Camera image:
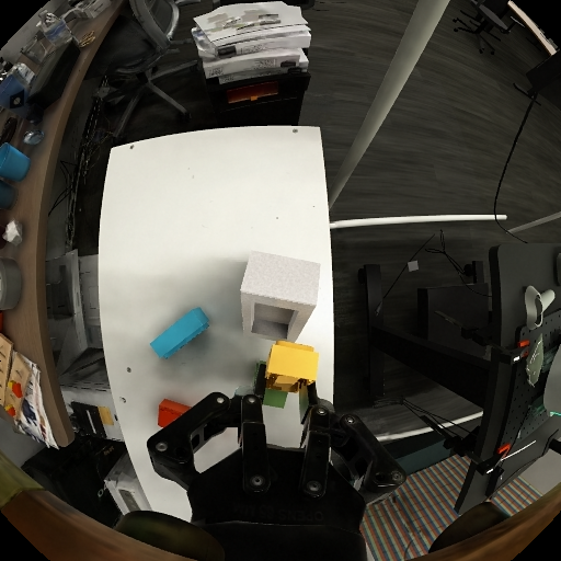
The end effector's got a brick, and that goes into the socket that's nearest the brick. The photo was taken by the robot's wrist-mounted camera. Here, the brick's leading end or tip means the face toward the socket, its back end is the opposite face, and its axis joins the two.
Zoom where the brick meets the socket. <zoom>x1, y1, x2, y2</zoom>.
<zoom>210, 280, 370, 440</zoom>
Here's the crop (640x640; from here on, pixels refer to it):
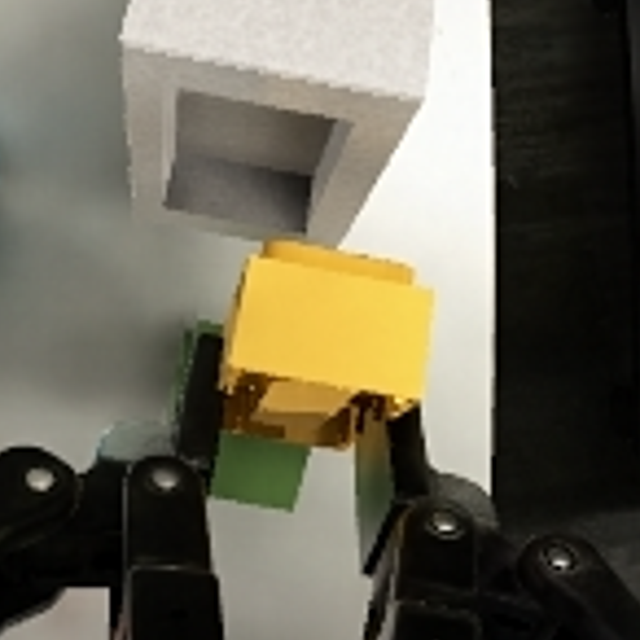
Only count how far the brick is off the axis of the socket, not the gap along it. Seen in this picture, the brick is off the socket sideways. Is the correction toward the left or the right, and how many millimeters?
Toward the left, 17.6 mm
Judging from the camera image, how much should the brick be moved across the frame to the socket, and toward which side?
17.6 mm toward the left
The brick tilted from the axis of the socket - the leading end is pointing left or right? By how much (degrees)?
0°
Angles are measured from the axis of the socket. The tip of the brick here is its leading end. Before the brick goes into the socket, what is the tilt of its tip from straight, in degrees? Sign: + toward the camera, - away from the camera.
-3°
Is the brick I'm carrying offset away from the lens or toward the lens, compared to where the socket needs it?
It's offset away from the lens.
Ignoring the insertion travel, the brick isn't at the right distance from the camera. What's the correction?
Bring it closer to the camera.
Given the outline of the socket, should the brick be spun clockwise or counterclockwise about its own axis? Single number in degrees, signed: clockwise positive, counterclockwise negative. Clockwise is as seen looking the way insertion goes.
-1
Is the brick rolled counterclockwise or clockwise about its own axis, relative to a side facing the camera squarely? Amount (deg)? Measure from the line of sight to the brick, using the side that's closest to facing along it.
7° clockwise
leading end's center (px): (314, 299)
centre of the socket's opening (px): (244, 171)
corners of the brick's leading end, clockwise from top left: (266, 235), (419, 265), (350, 345), (233, 323)
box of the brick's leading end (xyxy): [233, 235, 419, 345]
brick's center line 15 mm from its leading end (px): (303, 372)
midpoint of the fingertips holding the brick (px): (296, 385)
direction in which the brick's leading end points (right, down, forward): [0.16, -0.81, 0.56]
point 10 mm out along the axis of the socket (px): (235, 219)
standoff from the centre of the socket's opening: 20.3 mm
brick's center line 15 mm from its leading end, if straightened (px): (303, 373)
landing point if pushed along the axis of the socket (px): (329, 203)
